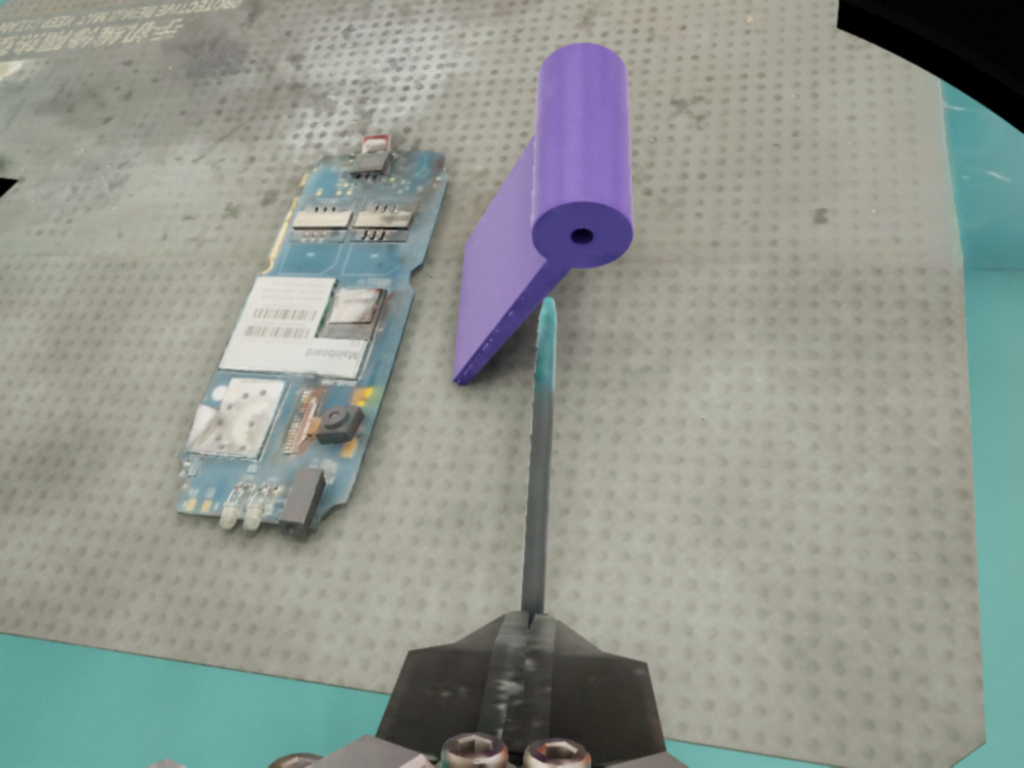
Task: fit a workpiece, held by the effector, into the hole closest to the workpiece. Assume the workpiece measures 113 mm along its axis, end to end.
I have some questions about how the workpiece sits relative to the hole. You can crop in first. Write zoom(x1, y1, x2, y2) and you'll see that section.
zoom(430, 200, 690, 460)
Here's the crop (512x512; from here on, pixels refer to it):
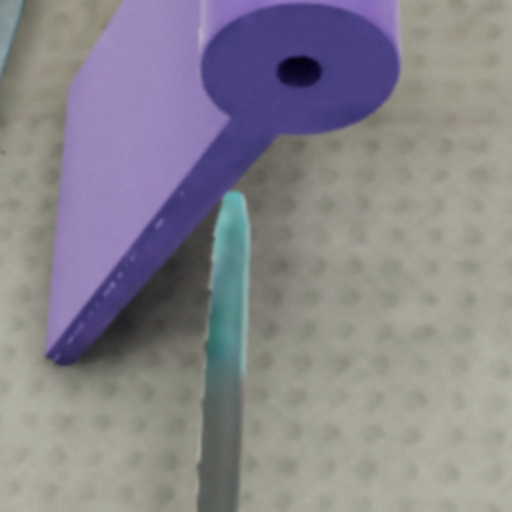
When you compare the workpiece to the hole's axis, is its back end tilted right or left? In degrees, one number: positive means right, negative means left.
-1
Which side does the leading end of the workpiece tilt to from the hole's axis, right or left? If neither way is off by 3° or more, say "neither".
neither
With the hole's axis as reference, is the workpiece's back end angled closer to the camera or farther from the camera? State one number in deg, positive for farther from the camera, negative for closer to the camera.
1
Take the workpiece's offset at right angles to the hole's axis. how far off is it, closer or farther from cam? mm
farther, 5 mm
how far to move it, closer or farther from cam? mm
closer, 5 mm
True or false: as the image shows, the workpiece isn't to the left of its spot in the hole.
False
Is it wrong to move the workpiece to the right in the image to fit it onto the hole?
No
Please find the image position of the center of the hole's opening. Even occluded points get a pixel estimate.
(299, 72)
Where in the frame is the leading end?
(233, 197)
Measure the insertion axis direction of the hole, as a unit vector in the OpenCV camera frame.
[0.04, -0.85, 0.53]
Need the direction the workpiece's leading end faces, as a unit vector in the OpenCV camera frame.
[0.06, -0.85, 0.52]
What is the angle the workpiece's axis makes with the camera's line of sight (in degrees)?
54
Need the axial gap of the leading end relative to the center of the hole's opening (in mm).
11
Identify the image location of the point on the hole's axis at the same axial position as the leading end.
(299, 162)
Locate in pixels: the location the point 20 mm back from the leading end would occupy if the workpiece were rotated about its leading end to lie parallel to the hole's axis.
(229, 375)
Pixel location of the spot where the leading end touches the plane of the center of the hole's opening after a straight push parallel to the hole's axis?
(236, 107)
